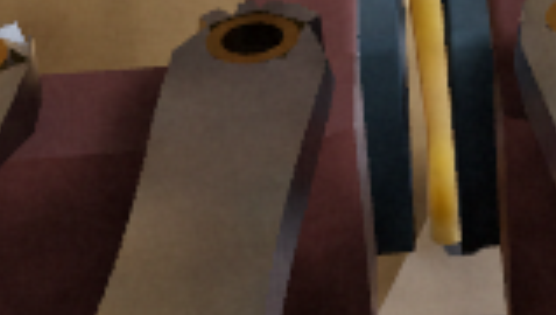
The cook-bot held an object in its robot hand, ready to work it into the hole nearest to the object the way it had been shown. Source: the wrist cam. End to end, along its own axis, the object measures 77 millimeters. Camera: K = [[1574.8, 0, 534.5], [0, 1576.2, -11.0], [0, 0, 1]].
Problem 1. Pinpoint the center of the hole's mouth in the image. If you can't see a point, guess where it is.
(466, 245)

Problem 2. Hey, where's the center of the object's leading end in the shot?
(445, 239)

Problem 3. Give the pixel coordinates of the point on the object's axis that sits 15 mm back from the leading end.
(440, 121)

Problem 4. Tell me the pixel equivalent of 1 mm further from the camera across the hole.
4.0

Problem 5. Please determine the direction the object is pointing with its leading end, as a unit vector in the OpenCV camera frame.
[0.02, 0.95, 0.31]

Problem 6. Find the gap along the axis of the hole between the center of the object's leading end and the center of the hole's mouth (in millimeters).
0.4 mm

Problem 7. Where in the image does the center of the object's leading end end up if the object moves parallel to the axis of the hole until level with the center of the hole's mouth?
(445, 242)

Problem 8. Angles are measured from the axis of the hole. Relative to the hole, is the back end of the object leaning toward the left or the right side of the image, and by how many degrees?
Toward the right side, 8 degrees

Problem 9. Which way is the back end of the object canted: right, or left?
It's canted right.
